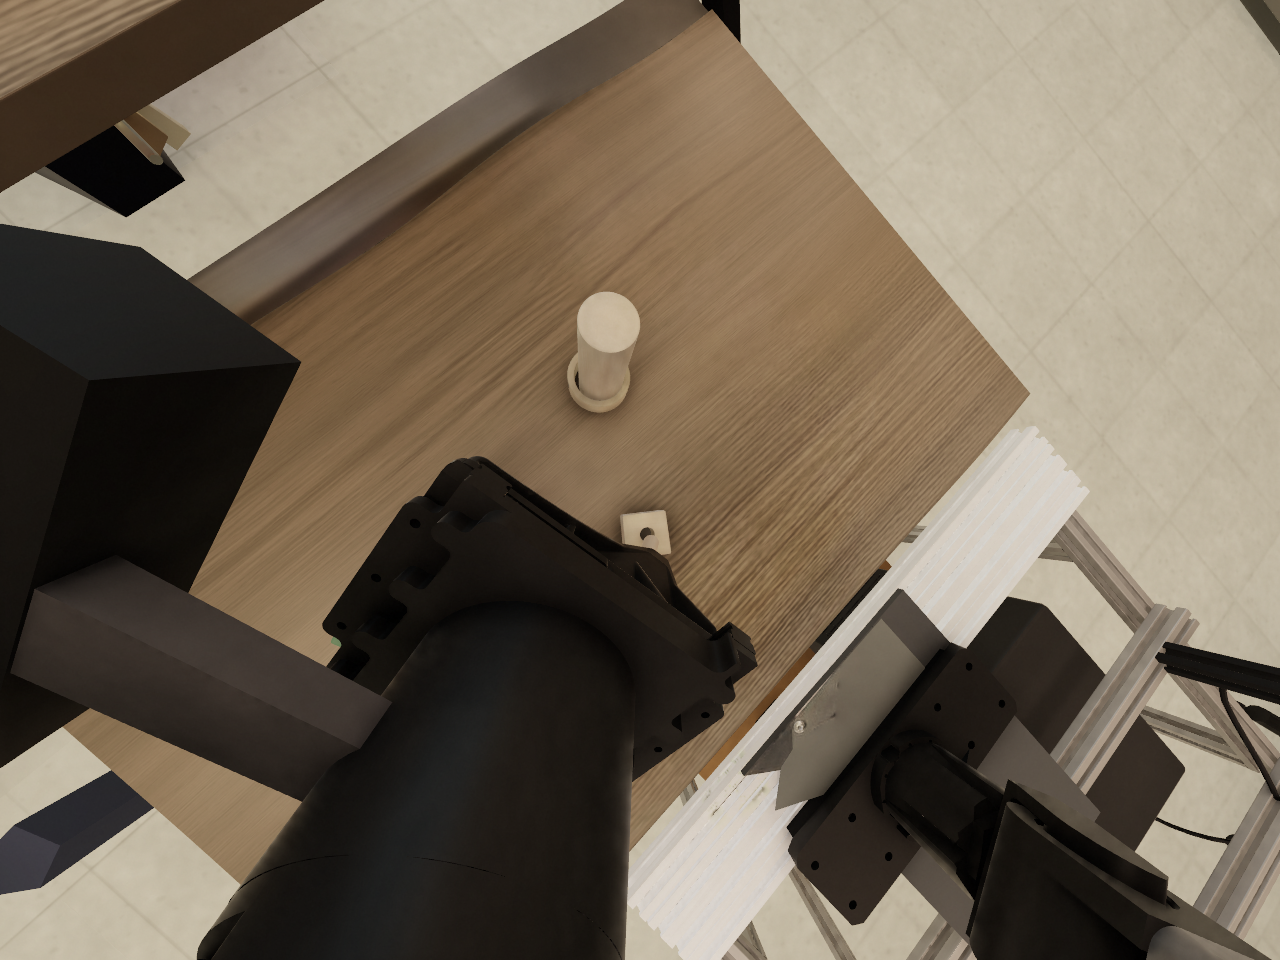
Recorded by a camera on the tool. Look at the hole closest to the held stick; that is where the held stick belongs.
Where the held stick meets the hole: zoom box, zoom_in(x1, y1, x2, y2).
zoom_in(600, 480, 700, 580)
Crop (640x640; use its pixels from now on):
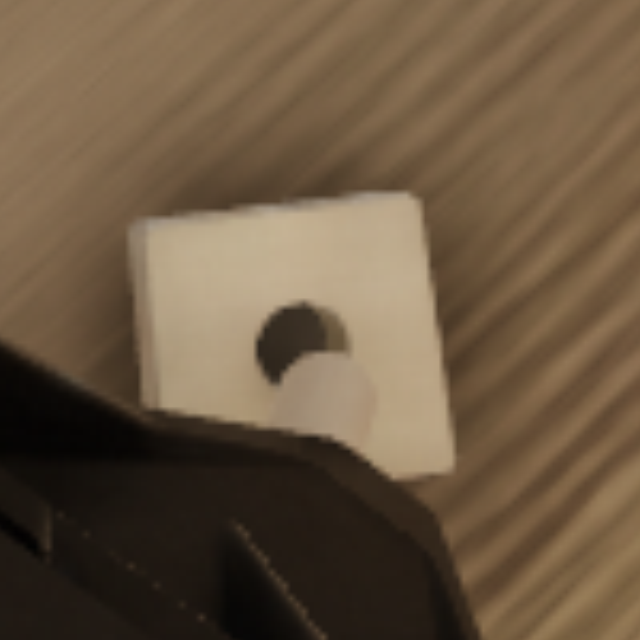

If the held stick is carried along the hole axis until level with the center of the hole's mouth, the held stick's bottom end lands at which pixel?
(282, 370)

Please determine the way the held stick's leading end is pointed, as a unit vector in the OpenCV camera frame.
[0.16, -0.25, 0.95]

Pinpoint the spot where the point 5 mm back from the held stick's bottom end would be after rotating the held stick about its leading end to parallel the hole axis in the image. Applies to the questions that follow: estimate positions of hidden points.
(338, 401)

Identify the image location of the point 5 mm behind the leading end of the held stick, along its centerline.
(320, 418)

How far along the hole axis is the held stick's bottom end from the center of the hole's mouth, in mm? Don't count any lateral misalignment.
Hard to tell when looking along the axis: probably 8 to 34 mm. A look from the side would help.

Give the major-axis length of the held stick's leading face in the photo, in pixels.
99

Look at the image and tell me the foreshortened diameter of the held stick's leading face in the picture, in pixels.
90

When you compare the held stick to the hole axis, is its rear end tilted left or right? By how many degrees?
18° left

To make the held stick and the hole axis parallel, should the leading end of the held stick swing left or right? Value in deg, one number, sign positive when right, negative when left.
-18

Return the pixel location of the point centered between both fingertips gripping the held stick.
(329, 525)

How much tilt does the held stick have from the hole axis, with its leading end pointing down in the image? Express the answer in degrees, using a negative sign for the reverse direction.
-18

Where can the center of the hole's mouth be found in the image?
(303, 349)

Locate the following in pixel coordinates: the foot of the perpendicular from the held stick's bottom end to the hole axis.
(352, 371)

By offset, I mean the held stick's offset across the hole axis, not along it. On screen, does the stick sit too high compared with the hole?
No

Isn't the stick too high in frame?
No
